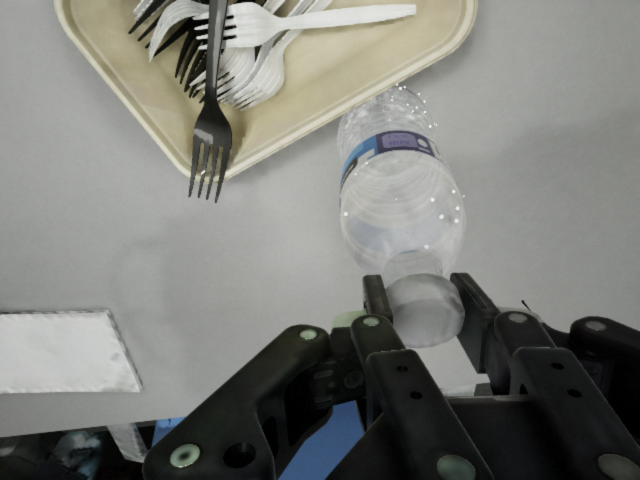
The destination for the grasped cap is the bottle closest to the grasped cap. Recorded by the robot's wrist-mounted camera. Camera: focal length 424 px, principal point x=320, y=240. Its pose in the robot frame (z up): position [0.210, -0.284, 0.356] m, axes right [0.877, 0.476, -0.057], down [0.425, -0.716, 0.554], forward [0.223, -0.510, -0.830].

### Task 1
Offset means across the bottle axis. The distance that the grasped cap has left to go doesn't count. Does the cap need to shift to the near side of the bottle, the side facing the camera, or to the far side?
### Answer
far
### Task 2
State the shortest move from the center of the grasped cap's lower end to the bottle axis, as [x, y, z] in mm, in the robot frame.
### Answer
[1.2, -1.6, 0.0]
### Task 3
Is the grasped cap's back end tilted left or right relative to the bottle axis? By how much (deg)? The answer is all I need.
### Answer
Right, 1°
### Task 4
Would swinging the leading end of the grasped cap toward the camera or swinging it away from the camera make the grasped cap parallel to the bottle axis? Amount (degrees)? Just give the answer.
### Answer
Away, 7°
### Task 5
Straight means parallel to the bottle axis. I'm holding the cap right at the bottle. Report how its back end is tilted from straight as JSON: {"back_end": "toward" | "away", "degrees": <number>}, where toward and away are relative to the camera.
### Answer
{"back_end": "away", "degrees": 7}
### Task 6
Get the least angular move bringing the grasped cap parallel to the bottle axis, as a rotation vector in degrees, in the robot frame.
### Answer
[-4, -6, 0]
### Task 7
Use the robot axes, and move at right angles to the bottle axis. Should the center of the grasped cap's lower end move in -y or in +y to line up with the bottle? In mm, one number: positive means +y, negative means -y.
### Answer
-2
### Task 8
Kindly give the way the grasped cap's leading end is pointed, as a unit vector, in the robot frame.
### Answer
[-0.11, 0.08, -0.99]
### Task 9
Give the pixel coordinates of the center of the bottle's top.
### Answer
x=415, y=288
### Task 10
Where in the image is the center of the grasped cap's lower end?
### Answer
x=418, y=299
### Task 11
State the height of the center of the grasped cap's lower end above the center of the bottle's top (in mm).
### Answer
9 mm
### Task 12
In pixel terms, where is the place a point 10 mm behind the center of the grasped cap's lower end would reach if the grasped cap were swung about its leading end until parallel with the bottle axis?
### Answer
x=422, y=318
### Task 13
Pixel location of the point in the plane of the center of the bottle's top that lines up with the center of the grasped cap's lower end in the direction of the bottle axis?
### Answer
x=415, y=284
